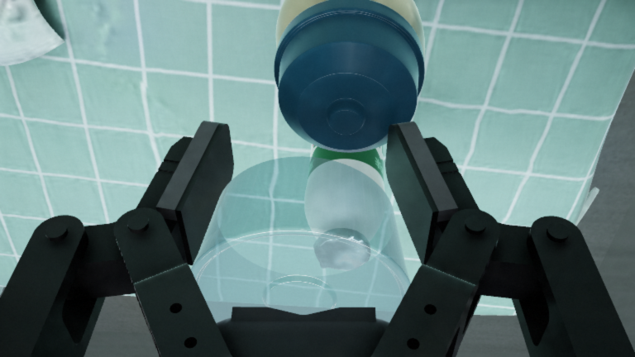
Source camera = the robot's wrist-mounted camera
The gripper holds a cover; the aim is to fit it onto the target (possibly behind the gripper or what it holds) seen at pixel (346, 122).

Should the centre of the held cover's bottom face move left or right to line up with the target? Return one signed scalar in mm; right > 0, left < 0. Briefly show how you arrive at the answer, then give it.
Leading end at (305, 222), target at (346, 122)
Gap along the axis ≈ 33.2 mm
Pushed straight on, it lands at (313, 140)
Its miss has a component of 31.0 px left
Scale that way ≈ 3.33 px/mm
Offset = 31.0 / 3.33 = 9.3 mm
=> 9.3
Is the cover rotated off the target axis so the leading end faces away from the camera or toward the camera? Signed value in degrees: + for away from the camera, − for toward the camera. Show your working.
Leading end at (305, 222)
20 mm back along its center line: (300, 282)
If it were straight, that would be at (299, 283)
The difference has a component of 0.6 px toward the camera
At about 2.41 px/mm, that's 0.6 / 2.41 = 0.2 mm
Its back end leans asin(0.2 / 20) = 1° that way, so its leading end points away from the camera
=> 1
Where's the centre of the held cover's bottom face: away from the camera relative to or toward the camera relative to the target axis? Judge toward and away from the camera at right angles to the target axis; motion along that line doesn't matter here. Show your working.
Leading end at (305, 222), target at (346, 122)
Gap along the axis ≈ 33.2 mm
Pushed straight on, it lands at (313, 140)
Its miss has a component of 19.9 px away from the camera
Scale that way ≈ 2.53 px/mm
Offset = 19.9 / 2.53 = 7.9 mm
=> Away
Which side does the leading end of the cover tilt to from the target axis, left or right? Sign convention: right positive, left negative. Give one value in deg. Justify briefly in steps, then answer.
Leading end at (305, 222)
20 mm back along its center line: (300, 282)
If it were straight, that would be at (299, 283)
The difference has a component of 1.8 px right
At about 4.07 px/mm, that's 1.8 / 4.07 = 0.4 mm
Its back end leans asin(0.4 / 20) = 1° that way, so its leading end points left
=> -1
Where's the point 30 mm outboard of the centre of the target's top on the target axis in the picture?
(342, 196)
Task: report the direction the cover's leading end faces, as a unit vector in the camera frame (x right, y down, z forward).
[0.04, -0.70, 0.72]
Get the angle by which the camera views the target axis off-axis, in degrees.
40°
